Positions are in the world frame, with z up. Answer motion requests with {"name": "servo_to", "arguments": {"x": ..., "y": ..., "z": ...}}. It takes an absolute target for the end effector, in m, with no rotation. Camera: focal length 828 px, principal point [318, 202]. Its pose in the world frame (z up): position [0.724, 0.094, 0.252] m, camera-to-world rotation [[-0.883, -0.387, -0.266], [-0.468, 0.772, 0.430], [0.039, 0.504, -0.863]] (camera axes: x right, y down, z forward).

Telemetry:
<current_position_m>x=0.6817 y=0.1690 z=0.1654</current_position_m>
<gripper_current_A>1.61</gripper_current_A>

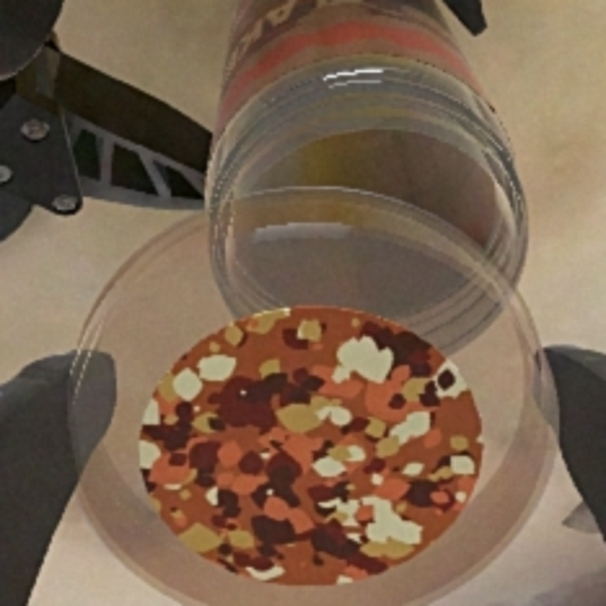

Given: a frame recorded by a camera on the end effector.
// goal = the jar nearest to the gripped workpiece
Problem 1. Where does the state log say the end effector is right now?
x=0.6817 y=0.1690 z=0.1654
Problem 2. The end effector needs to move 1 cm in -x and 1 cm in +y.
{"name": "servo_to", "arguments": {"x": 0.6717, "y": 0.1790, "z": 0.1654}}
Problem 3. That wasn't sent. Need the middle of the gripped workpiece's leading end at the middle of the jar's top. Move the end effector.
{"name": "servo_to", "arguments": {"x": 0.6694, "y": 0.1657, "z": 0.1273}}
